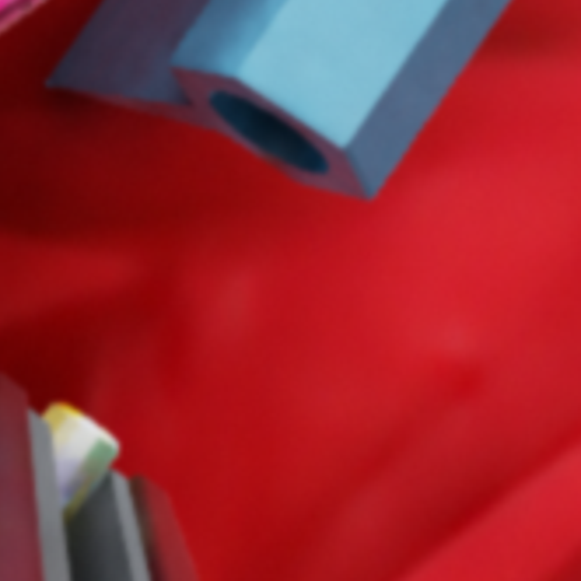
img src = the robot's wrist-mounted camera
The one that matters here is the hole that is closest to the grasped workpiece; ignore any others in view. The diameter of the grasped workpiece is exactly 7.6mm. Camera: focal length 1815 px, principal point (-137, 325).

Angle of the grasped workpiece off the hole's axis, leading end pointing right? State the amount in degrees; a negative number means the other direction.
0.8
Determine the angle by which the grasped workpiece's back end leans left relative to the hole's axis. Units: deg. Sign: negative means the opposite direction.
0.8
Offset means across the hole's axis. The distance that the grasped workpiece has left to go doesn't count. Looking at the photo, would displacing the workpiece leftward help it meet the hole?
Yes
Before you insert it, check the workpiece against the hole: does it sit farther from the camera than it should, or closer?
Farther
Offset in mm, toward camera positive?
-3 mm
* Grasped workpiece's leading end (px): (89, 421)
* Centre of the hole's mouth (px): (267, 132)
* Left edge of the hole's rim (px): (208, 93)
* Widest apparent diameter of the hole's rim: 142 px
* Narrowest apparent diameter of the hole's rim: 36 px
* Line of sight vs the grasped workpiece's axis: 87.3 deg
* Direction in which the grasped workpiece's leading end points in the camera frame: [0.58, -0.81, 0.02]
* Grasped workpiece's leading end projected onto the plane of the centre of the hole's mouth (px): (278, 148)
